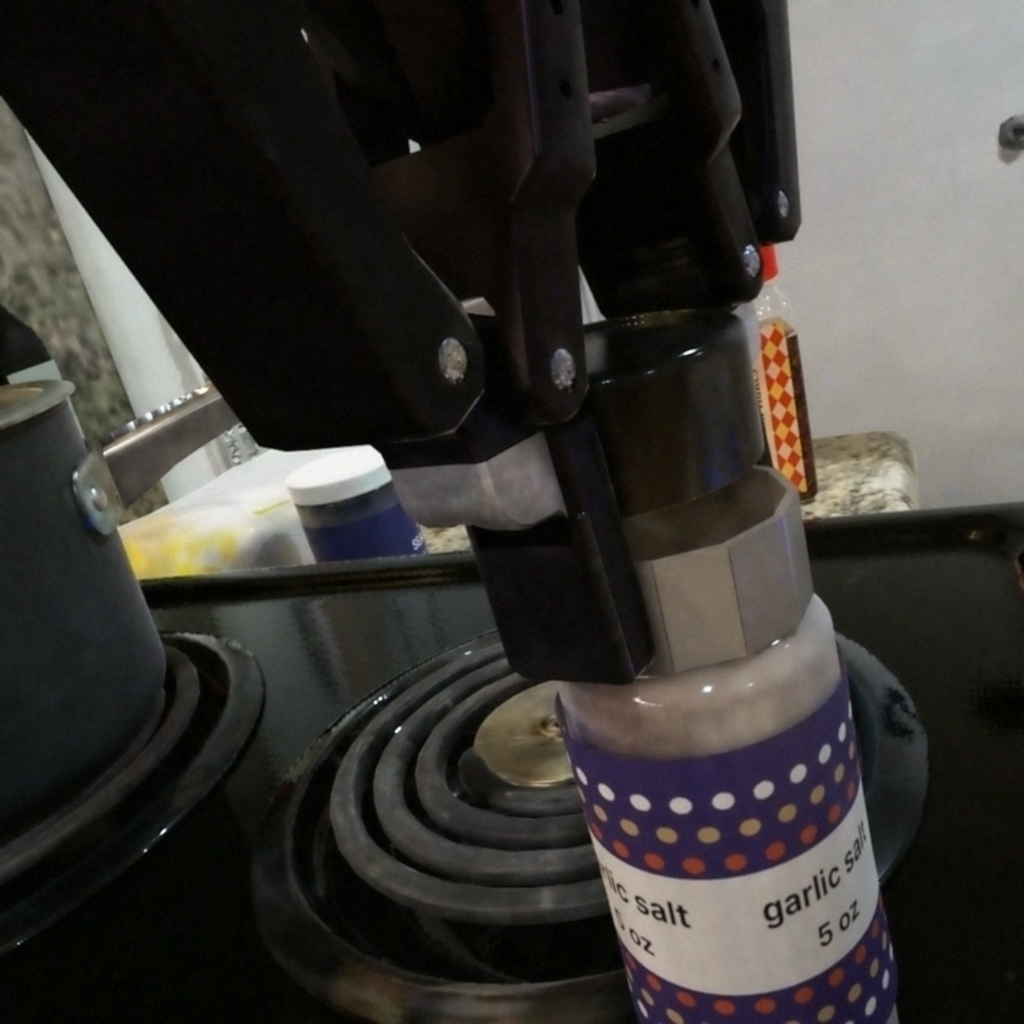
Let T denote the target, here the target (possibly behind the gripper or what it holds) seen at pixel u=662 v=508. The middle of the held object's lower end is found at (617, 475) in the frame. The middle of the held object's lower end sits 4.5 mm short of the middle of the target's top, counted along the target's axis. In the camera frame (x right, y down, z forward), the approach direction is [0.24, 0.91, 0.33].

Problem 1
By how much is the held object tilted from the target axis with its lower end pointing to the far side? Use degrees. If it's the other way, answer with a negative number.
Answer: 1

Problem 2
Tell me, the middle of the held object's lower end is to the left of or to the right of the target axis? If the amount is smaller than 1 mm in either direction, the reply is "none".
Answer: Left

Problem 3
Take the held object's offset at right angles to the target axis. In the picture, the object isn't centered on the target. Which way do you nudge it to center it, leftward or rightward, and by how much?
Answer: Rightward, 5 mm

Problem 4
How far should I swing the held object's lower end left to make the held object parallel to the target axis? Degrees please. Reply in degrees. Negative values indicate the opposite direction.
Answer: -1

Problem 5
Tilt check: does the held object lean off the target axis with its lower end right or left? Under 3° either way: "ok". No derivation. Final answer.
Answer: ok

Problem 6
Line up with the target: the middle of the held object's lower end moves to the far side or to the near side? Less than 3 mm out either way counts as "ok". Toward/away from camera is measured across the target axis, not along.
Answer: Near side

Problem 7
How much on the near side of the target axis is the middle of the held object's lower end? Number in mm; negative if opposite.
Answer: -6

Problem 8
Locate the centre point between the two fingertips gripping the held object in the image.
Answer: (663, 603)

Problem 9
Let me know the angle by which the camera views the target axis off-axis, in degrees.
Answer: 69°

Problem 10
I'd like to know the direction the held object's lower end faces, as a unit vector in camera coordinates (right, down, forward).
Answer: [0.23, 0.91, 0.34]

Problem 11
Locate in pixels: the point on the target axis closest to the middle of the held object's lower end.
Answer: (656, 480)

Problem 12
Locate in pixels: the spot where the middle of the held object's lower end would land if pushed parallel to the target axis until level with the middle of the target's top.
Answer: (623, 501)
